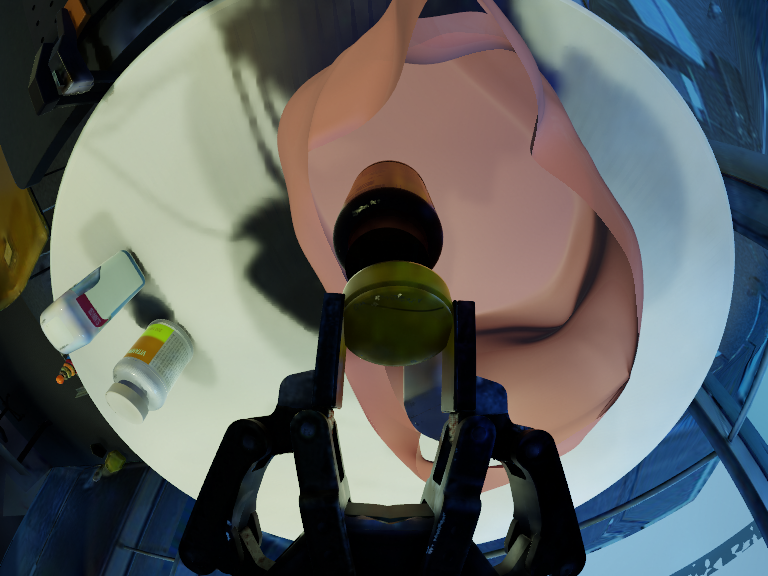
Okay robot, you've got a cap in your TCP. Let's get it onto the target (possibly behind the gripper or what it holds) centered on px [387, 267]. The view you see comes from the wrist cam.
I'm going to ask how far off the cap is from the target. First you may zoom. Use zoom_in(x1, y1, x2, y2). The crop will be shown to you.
zoom_in(300, 210, 500, 410)
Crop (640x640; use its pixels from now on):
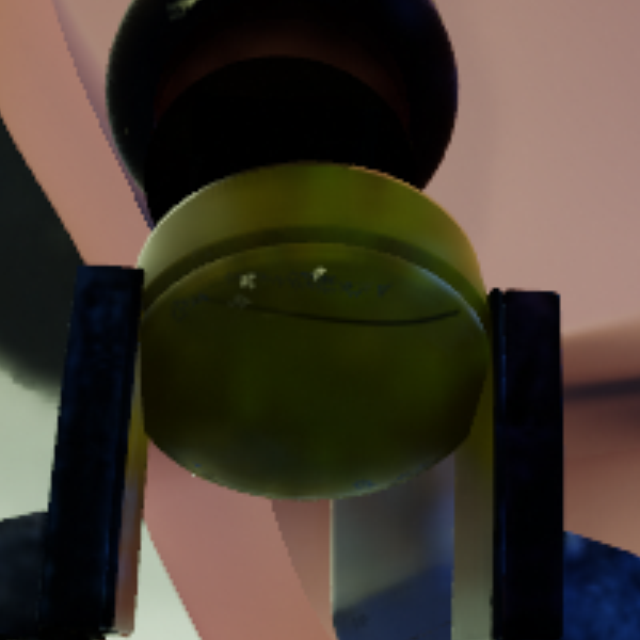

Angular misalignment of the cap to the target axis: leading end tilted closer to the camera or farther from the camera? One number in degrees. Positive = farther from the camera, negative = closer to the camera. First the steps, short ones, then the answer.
If it were straight, the cap would be seen about 33° from end-on
It's seen about 44° from end-on
Its rear end leans 44 - 33 = 11° farther from the camera, so its leading end points closer to the camera
Answer: -11

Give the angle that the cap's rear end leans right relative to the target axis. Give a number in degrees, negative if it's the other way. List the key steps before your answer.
Leading end at (307, 301)
10 mm back along its center line: (308, 366)
If it were straight, that would be at (308, 352)
The difference has a component of 0.3 px right
At about 9.29 px/mm, that's 0.3 / 9.29 = 0.0 mm
Its rear end leans asin(0.0 / 10) = 0° that way
Answer: 0

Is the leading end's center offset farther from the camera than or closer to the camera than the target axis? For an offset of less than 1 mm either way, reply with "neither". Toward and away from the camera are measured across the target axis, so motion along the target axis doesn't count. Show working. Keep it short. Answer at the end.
Leading end at (307, 301), target at (279, 184)
Gap along the axis ≈ 7.8 mm
Pushed straight on, it lands at (307, 266)
Its miss has a component of 82.1 px farther from the camera
Scale that way ≈ 7.41 px/mm
Offset = 82.1 / 7.41 = 11.1 mm
Answer: farther

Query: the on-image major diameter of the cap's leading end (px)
348

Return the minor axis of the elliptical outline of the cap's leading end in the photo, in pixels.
251

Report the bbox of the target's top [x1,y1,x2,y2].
[144, 55, 416, 299]

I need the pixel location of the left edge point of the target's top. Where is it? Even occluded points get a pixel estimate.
(142, 184)

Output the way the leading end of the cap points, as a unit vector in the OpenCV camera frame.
[0.01, -0.66, 0.75]
